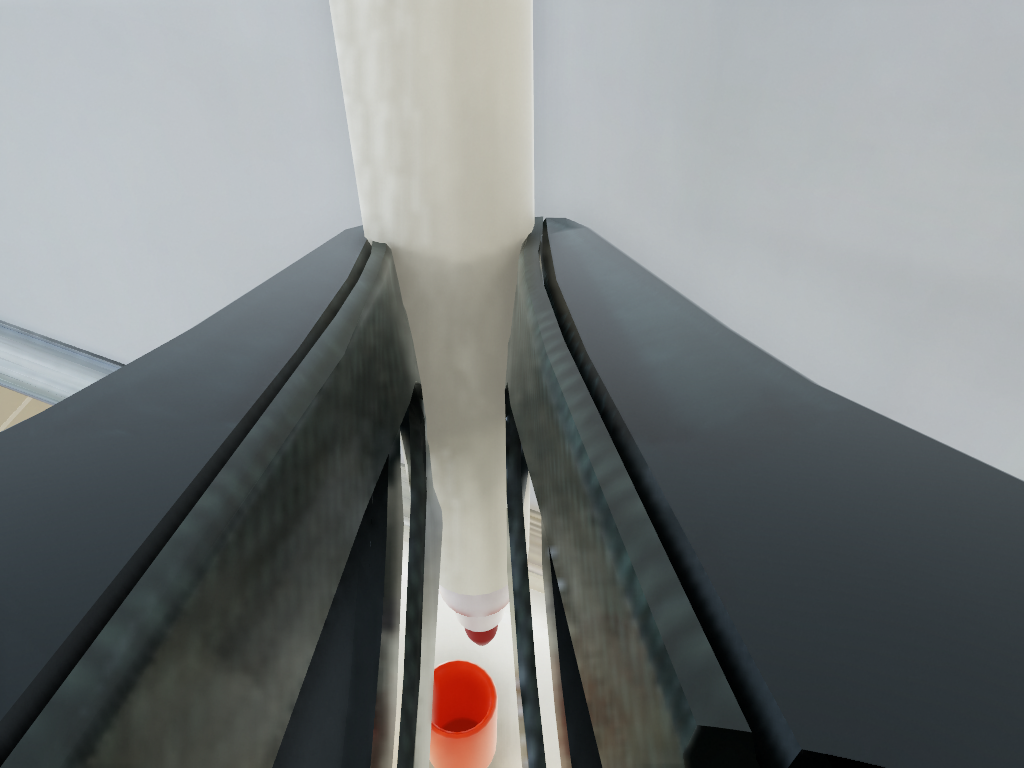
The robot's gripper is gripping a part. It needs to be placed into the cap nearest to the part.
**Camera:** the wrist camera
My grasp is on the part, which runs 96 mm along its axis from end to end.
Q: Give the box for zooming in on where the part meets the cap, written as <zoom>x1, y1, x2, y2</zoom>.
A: <zoom>260, 428, 600, 768</zoom>
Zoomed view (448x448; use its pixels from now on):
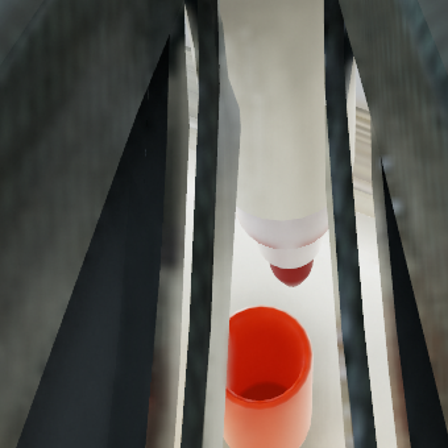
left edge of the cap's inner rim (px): (215, 360)
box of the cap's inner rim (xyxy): [215, 311, 303, 399]
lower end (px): (292, 279)
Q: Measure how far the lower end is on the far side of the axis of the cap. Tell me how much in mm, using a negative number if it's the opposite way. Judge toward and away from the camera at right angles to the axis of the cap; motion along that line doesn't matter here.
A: 0
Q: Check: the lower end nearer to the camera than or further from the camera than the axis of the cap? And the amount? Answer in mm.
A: 0 mm
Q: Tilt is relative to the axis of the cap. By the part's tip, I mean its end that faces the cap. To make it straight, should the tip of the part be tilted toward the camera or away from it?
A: The tip should be tilted 5° away from the camera.
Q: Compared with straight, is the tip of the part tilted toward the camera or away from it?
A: The tip is tilted 5° toward the camera.
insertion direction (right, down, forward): [-0.01, 0.60, 0.80]
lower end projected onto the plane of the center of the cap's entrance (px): (297, 355)
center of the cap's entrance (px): (260, 354)
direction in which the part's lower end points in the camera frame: [0.01, 0.66, 0.75]
